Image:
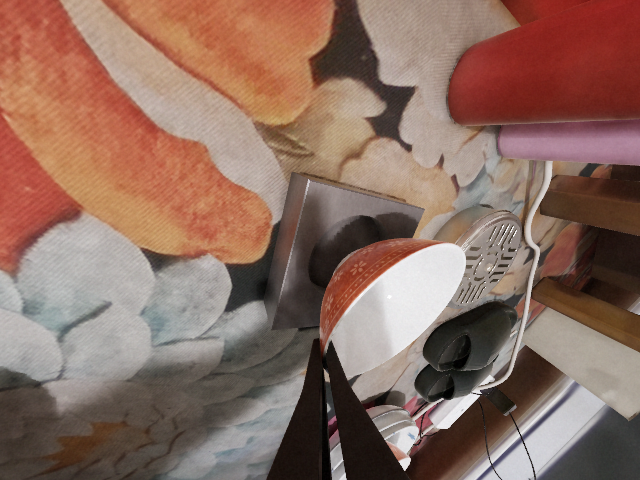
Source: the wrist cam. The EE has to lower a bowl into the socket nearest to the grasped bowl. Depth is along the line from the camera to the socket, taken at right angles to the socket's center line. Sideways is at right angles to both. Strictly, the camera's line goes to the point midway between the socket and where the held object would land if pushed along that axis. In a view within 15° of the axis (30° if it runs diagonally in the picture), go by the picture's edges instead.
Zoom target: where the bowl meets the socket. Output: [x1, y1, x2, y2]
[240, 140, 430, 330]
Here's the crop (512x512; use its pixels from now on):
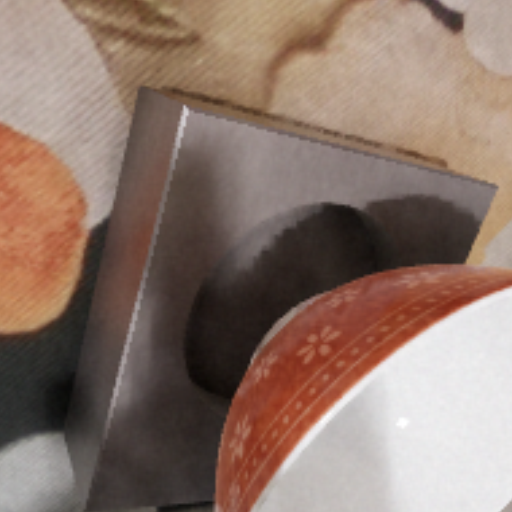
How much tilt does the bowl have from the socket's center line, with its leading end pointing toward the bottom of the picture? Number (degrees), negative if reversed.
-2
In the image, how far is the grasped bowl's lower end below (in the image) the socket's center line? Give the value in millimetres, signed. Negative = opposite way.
4.4
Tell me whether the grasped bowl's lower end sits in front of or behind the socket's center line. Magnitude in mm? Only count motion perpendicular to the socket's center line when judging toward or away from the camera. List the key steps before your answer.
Leading end at (312, 353), socket at (301, 322)
Gap along the axis ≈ 4.6 mm
Pushed straight in, it lands at (304, 346)
Its miss has a component of 18.5 px away from the viewer
Scale that way ≈ 2.42 px/mm
Offset = 18.5 / 2.42 = 7.6 mm
Answer: behind, 7.6 mm
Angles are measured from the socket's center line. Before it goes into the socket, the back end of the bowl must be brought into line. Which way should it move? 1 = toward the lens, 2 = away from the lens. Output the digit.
1
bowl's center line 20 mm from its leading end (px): (355, 399)
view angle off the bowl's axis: 56°
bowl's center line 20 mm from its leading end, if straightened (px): (352, 392)
